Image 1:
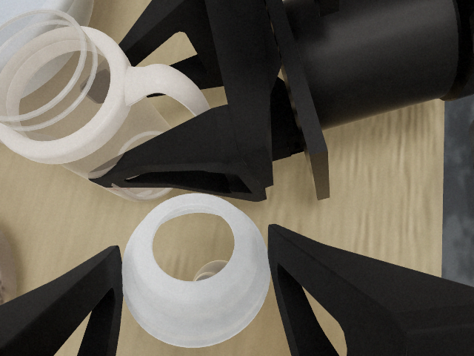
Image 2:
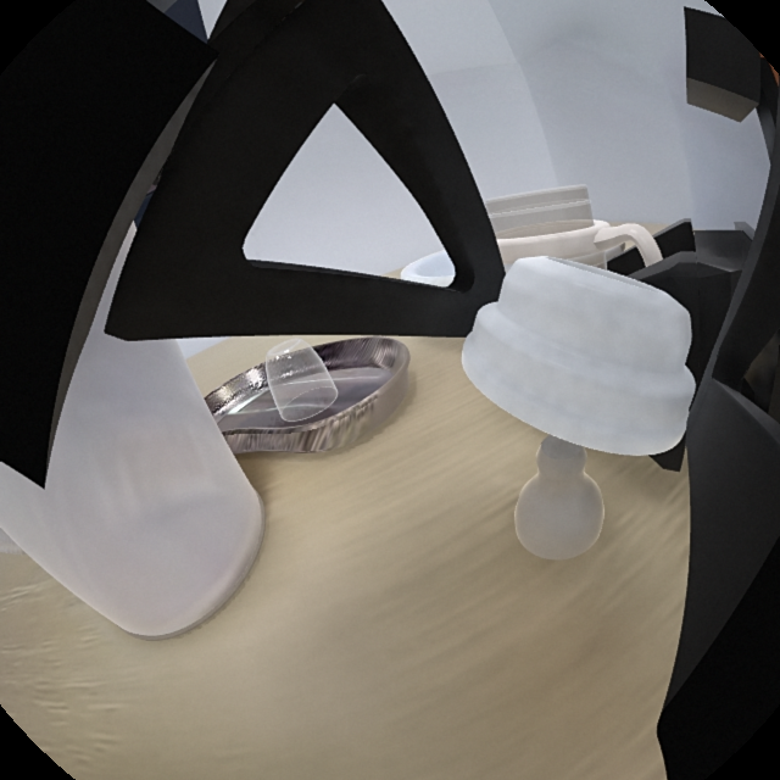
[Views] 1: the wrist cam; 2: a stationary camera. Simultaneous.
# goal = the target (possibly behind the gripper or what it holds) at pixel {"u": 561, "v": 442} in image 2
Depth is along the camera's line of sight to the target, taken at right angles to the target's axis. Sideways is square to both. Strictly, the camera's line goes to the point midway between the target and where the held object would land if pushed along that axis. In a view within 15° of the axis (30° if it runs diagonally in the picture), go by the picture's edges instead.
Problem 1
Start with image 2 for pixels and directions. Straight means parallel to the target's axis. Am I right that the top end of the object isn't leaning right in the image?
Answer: No

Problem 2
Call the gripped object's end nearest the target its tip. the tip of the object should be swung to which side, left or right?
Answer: right

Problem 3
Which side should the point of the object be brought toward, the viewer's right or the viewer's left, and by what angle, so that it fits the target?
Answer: The viewer's right, 20.0°

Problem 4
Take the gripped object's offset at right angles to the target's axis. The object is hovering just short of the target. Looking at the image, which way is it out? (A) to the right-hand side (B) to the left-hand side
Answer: A

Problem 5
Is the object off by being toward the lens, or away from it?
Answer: Away from the lens, 5 mm.
